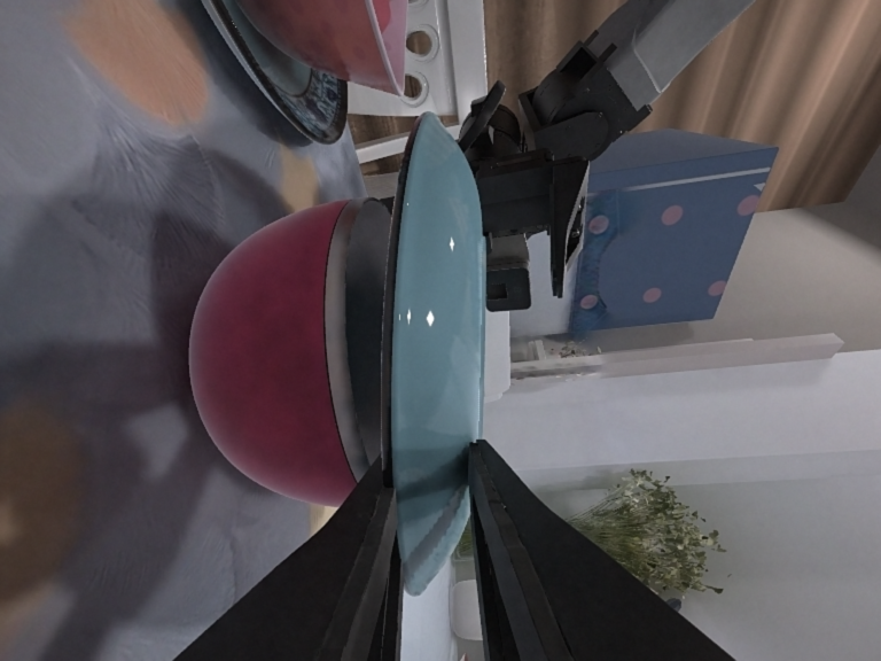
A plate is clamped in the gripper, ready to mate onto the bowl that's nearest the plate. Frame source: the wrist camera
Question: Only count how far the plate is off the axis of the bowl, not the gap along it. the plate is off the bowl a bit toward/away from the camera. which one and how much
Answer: away, 11 mm
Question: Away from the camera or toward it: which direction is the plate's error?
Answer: Away from the camera.
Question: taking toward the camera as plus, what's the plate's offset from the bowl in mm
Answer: -11 mm
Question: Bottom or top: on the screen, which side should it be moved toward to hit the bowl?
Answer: top
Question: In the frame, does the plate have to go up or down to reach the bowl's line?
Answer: It has to go up in the frame.
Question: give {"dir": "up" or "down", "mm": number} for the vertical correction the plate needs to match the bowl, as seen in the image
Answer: {"dir": "up", "mm": 1}
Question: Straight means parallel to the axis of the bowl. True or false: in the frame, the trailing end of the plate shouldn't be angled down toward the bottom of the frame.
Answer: True
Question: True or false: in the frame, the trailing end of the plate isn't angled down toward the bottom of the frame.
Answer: False
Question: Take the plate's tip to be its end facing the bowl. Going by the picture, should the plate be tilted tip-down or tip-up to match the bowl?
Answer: tip-down
